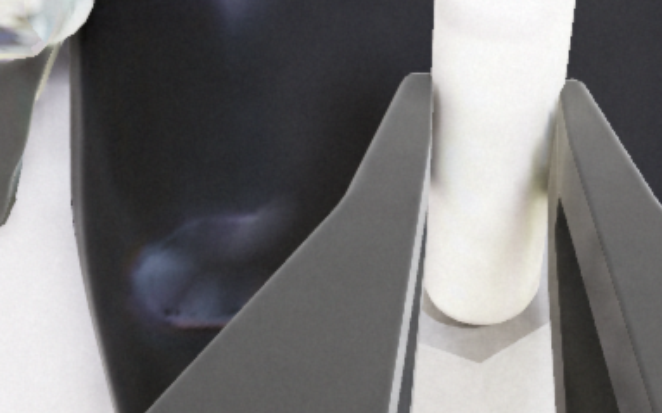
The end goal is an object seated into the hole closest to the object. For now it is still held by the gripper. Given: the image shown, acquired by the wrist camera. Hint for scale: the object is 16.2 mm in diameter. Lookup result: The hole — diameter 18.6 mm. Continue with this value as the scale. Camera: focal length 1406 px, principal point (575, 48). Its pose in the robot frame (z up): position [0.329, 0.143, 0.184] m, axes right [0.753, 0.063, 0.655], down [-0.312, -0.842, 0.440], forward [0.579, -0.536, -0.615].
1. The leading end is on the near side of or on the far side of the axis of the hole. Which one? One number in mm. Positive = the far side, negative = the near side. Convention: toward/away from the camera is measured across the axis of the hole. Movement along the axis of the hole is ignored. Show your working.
Leading end at (480, 288), hole at (476, 276)
Gap along the axis ≈ 2.5 mm
Pushed straight in, it lands at (482, 300)
Its miss has a component of 24.5 px to the near side
Scale that way ≈ 5.31 px/mm
Offset = 24.5 / 5.31 = 4.6 mm
So: -4.6

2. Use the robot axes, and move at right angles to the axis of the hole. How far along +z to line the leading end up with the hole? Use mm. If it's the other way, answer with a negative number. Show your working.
Move right ≈ -0.2 mm, along [0.85, 0.16, 0.50]
Move to the far side ≈ 4.6 mm, along [0.49, 0.09, -0.87]
z: -0.2 × 0.5 + 4.6 × -0.87 = -4.1 mm
So: -4.1

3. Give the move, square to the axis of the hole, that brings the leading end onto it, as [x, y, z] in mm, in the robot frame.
[2.1, 0.4, -4.1]

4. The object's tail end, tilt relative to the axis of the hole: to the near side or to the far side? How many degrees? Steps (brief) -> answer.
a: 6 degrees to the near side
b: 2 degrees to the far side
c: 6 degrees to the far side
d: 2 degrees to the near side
If it were straight, the object would be seen about 42° from end-on
It's seen about 40° from end-on
Its tail end leans 42 - 40 = 2° to the near side, so its leading end points to the far side
So: d

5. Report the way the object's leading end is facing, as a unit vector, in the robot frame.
[0.06, -0.99, -0.12]

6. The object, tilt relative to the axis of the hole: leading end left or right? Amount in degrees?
10 degrees left

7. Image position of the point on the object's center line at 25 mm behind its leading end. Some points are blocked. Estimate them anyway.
(491, 162)

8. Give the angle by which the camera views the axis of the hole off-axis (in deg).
42

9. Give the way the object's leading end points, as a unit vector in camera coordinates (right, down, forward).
[-0.10, 0.76, 0.64]

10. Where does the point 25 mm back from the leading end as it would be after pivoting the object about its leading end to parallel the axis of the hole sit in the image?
(456, 160)

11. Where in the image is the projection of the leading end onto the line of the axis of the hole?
(474, 265)
